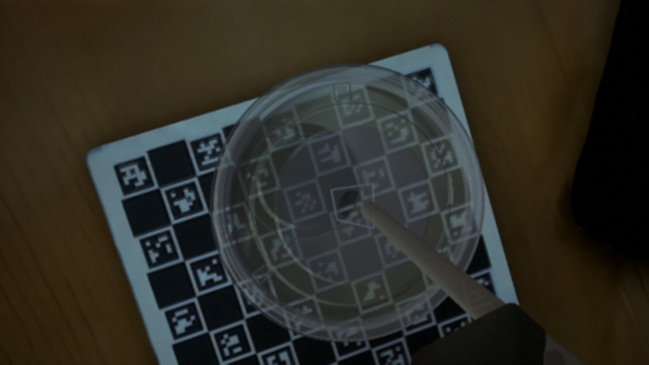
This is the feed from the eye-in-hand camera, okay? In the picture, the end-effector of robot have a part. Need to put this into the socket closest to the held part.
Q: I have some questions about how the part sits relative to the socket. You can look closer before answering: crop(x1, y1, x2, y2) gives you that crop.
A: crop(300, 150, 410, 260)
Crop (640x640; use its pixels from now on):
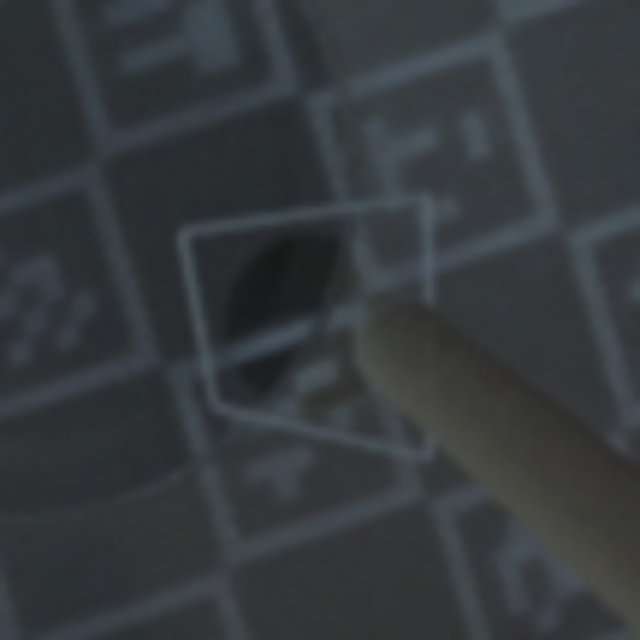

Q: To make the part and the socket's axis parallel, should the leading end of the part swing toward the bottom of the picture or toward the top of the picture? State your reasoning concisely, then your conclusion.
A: Leading end at (404, 347)
50 mm back along its center line: (586, 502)
If it were straight, that would be at (635, 454)
The difference has a component of 46.8 px toward the bottom of the picture
At about 20.49 px/mm, that's 46.8 / 20.49 = 2.3 mm
Its rear end leans asin(2.3 / 50) = 3° that way, so its leading end points toward the top of the picture
Answer: Down

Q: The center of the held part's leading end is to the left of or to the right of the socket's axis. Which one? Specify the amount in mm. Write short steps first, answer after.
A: Leading end at (404, 347), socket at (339, 322)
Gap along the axis ≈ 2.5 mm
Pushed straight in, it lands at (395, 343)
Its miss has a component of 55.7 px to the right
Scale that way ≈ 15.89 px/mm
Offset = 55.7 / 15.89 = 3.5 mm
Answer: 3.5 mm right

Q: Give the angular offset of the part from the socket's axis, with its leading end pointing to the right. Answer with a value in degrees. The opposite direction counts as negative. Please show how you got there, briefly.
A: Leading end at (404, 347)
50 mm back along its center line: (586, 502)
If it were straight, that would be at (635, 454)
The difference has a component of 47.8 px to the left
At about 19.99 px/mm, that's 47.8 / 19.99 = 2.4 mm
Its rear end leans asin(2.4 / 50) = 3° that way, so its leading end points to the right
Answer: 3

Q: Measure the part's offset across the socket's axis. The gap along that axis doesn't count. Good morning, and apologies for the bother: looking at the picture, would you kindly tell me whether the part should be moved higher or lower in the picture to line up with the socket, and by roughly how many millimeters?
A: Higher, by 1.3 mm

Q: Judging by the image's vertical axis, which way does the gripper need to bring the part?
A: Up
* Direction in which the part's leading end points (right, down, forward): [-0.11, -0.11, 0.99]
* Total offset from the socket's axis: 3.7 mm
